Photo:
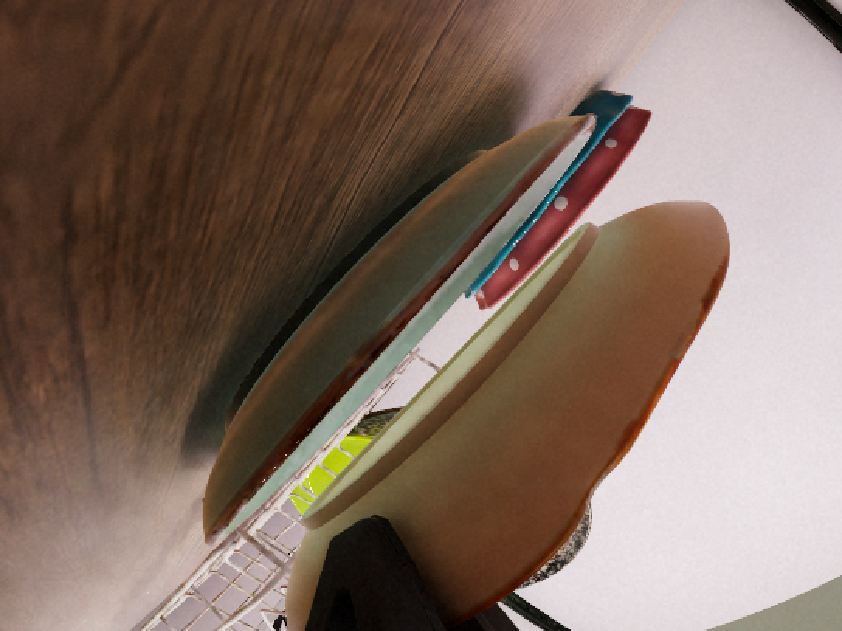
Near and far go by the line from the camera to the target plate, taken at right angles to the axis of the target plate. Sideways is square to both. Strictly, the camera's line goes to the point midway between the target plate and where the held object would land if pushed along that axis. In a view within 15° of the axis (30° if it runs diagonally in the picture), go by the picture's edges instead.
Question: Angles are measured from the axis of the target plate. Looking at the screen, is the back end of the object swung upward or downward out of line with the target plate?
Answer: downward
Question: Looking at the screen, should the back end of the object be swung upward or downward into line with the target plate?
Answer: upward
